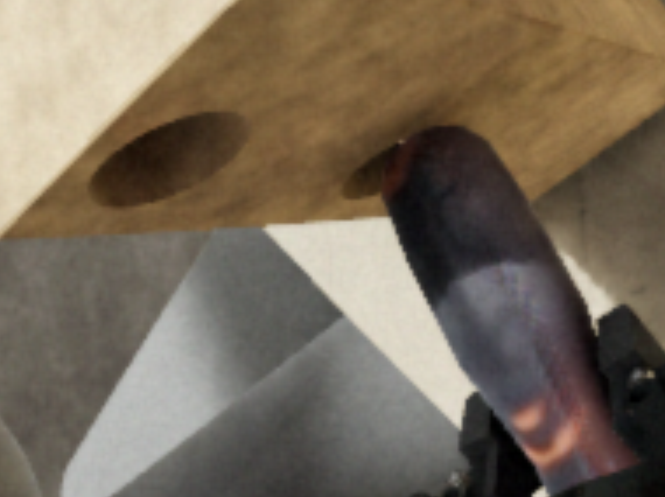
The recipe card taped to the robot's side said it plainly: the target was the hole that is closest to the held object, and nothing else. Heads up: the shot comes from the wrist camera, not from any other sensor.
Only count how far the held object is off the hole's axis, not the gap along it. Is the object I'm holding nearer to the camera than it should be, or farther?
It's nearer than it should be.

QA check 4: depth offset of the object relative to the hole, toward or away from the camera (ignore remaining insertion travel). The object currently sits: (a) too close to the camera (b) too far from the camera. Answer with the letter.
a

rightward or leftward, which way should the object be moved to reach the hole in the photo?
leftward

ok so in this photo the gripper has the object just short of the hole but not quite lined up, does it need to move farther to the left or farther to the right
farther to the left

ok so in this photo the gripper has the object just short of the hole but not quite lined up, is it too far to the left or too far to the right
too far to the right
